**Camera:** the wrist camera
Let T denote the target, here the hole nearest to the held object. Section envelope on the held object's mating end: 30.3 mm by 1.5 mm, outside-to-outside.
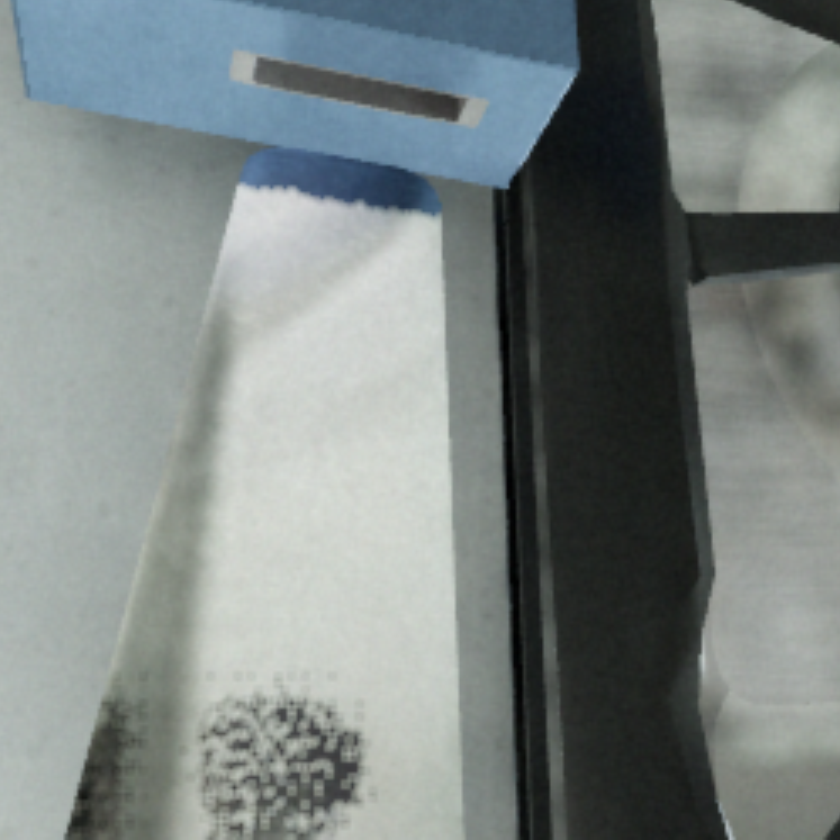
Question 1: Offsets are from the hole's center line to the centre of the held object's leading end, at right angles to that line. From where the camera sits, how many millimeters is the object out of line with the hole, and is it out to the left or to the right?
1 mm, to the left
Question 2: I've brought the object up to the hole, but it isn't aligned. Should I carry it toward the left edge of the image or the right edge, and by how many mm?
The right edge, 1 mm
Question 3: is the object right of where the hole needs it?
no
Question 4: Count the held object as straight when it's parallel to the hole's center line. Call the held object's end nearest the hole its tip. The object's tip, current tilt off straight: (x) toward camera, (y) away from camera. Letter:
y
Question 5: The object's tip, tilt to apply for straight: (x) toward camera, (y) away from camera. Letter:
x
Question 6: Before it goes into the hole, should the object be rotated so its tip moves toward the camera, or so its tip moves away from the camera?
It should be rotated so its tip moves toward the camera.
